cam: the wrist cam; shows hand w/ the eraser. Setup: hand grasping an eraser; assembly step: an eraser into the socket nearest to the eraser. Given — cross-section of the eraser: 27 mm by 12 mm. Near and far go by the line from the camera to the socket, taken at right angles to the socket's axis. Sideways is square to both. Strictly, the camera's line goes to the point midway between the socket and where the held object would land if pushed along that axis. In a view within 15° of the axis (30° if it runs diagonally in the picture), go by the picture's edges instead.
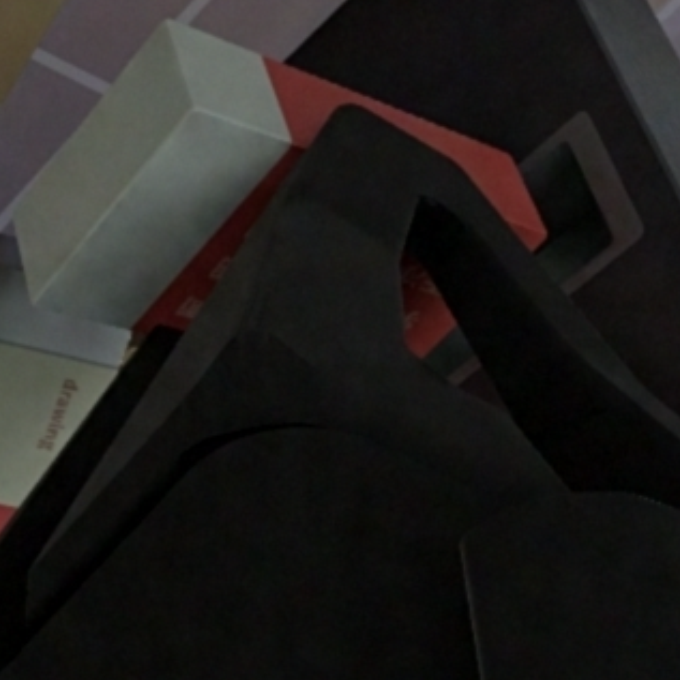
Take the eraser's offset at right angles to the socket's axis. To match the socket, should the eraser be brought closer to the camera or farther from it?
Closer

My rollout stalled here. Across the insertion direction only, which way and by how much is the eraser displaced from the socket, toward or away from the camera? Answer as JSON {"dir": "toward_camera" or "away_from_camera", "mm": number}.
{"dir": "away_from_camera", "mm": 1.4}

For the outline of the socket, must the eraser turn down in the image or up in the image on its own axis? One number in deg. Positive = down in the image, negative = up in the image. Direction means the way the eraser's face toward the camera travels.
0

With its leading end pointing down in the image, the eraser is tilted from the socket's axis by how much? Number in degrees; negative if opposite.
-7

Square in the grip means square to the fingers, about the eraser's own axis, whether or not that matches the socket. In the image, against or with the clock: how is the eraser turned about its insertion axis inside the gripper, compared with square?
with the clock

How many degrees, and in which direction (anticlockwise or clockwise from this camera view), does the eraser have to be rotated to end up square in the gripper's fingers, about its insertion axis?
2°, anticlockwise

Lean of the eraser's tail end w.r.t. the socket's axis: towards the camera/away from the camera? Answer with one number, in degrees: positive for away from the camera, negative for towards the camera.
+1

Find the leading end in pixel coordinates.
[449, 275]

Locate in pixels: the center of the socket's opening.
[487, 274]

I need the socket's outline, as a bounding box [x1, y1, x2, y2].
[373, 138, 615, 408]

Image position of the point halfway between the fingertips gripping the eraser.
[314, 230]

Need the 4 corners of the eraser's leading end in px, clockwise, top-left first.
[512, 152], [552, 236], [388, 394], [357, 310]

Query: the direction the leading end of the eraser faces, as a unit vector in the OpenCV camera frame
[0.71, 0.21, 0.68]

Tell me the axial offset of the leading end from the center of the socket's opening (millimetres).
3.6

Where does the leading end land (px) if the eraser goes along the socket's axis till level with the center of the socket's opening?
[471, 286]
